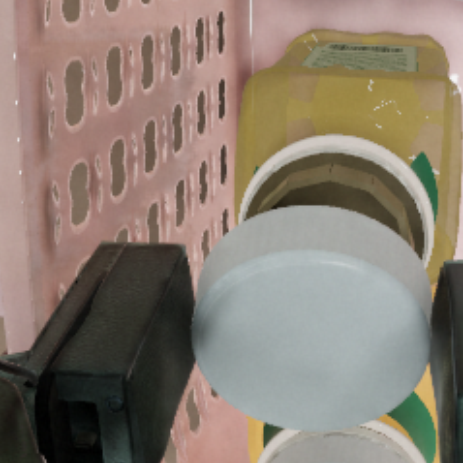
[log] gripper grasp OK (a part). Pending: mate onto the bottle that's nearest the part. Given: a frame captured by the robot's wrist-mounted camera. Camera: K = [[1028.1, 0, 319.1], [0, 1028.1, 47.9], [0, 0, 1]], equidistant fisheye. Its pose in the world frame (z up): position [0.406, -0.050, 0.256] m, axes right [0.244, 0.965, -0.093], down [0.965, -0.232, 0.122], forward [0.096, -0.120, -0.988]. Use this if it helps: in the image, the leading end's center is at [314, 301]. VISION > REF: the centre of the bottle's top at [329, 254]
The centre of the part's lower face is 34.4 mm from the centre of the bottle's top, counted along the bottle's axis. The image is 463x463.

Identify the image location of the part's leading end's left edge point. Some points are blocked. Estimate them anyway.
[199, 277]
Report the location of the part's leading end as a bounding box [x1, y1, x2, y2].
[197, 204, 431, 385]
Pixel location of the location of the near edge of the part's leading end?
[344, 207]
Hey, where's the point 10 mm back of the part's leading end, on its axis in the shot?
[311, 340]
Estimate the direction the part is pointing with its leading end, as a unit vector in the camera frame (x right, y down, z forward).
[0.05, -0.42, 0.91]
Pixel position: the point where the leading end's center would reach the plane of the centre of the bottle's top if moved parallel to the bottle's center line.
[331, 239]
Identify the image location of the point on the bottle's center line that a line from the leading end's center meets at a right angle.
[311, 319]
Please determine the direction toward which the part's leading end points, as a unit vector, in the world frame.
[-0.30, 0.03, -0.95]
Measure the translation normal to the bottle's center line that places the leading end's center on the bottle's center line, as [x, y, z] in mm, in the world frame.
[3.1, -1.2, 0.0]
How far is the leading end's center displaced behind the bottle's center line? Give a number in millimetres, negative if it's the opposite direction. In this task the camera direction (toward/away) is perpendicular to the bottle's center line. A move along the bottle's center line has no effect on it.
-3.4
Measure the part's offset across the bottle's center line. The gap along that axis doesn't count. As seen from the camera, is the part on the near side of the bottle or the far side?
near
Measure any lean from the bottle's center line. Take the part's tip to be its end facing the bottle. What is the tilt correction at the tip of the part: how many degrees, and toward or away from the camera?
17° away from the camera
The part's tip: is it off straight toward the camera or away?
Toward, by 17°.
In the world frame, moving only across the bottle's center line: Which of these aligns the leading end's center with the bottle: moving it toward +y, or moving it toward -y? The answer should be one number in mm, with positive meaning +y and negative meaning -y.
-1.2
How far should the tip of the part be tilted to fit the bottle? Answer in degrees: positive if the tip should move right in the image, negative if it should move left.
+7°
